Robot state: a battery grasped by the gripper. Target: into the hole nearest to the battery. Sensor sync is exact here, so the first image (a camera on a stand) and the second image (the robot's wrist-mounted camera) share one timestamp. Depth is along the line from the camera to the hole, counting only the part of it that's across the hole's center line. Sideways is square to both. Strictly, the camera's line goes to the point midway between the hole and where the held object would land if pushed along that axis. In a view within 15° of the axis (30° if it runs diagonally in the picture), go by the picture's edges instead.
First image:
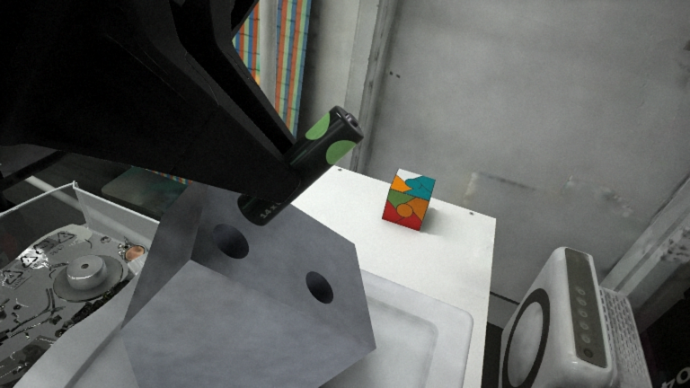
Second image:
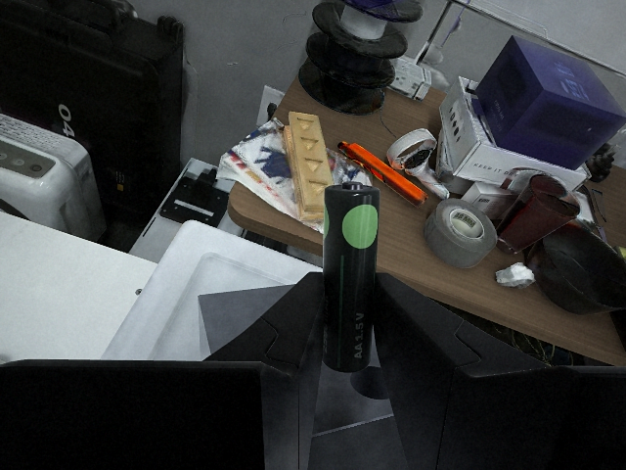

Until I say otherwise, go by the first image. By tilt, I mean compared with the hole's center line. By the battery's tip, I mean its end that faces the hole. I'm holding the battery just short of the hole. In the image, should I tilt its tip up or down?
Down

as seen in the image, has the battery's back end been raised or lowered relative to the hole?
it's been lowered.

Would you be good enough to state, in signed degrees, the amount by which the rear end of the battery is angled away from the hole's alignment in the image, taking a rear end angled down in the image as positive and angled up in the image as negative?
+2.2°

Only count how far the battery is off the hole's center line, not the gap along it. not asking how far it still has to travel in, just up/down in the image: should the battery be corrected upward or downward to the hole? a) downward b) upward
a

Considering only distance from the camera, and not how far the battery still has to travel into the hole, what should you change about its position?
Move it closer to the camera

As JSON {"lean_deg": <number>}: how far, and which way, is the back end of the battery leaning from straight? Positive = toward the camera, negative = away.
{"lean_deg": -2.4}
